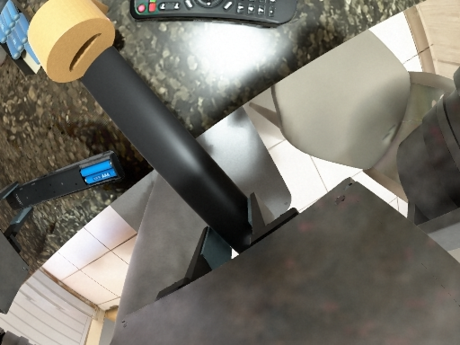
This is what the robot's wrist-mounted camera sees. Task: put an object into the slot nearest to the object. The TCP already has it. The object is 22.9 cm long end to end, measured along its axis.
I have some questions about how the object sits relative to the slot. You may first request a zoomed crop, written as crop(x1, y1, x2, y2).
crop(30, 0, 270, 240)
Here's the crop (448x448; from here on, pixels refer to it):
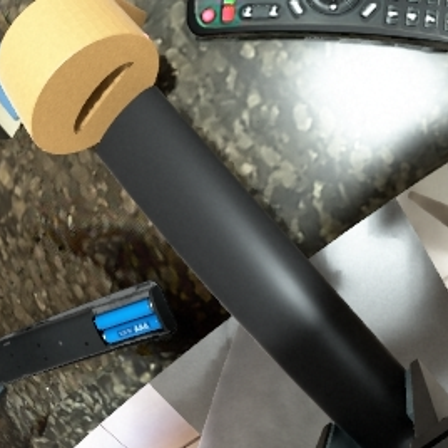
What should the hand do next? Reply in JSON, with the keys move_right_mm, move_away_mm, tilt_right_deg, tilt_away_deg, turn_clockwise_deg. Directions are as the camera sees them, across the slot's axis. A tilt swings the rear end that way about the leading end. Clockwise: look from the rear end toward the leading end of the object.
{"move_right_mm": -1.6, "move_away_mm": 0.0, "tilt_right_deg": 0, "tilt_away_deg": -4, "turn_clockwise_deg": 0}
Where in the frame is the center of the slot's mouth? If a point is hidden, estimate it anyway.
(97, 97)
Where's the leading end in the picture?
(120, 119)
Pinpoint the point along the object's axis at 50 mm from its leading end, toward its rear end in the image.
(191, 205)
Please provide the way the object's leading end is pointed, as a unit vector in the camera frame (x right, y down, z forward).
[-0.64, -0.73, -0.23]
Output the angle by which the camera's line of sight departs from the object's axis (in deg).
60°
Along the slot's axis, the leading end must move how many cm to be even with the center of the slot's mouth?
1.79 cm
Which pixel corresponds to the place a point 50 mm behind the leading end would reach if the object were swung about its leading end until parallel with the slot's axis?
(188, 204)
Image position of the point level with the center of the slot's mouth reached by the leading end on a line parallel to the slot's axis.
(100, 94)
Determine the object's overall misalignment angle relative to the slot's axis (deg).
4°
